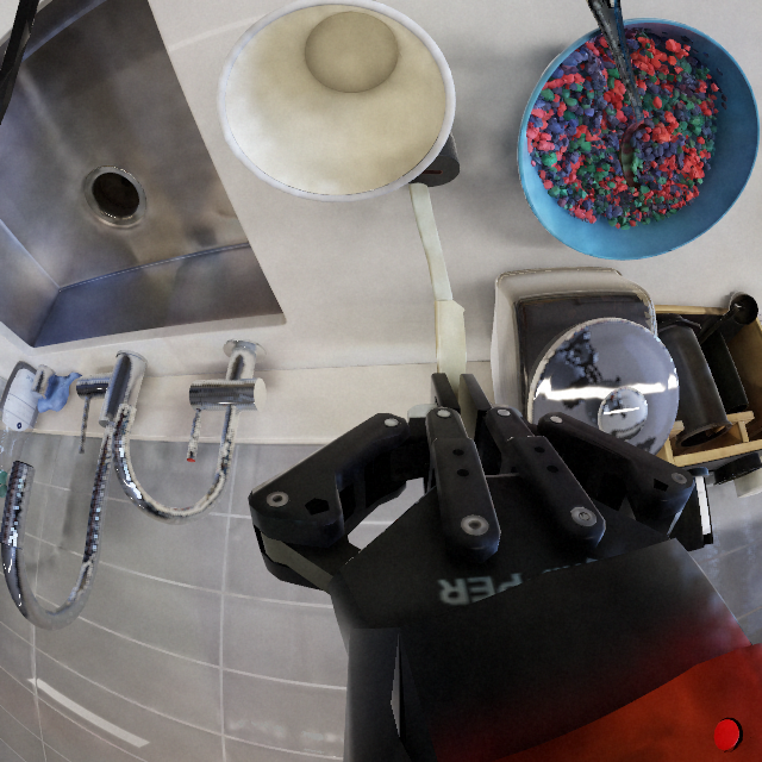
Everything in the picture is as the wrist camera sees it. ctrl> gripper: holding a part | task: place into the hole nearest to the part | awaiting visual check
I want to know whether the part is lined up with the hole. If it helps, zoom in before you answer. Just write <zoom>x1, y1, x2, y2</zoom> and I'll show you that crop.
<zoom>370, 130, 490, 250</zoom>
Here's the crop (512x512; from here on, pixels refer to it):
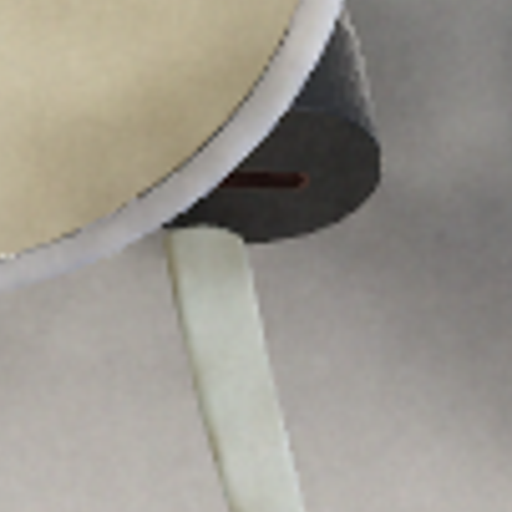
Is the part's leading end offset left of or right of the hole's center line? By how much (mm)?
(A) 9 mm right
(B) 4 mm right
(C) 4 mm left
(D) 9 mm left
D
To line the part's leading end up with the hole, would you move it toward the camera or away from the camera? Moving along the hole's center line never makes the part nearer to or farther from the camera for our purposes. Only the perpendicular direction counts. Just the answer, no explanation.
Toward
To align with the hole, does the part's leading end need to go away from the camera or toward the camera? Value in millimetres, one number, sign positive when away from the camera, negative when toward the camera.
-3
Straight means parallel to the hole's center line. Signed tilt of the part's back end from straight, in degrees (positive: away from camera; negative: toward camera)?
-12°
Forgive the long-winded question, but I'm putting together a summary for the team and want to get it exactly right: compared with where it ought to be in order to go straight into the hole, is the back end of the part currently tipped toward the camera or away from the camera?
Toward
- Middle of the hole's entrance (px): (259, 180)
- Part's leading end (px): (200, 229)
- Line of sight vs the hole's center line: 56°
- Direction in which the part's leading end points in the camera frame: [-0.07, -0.96, 0.26]
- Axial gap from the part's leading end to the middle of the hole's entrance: 5 mm
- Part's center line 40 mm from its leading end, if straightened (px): (234, 473)
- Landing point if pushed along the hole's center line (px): (196, 201)
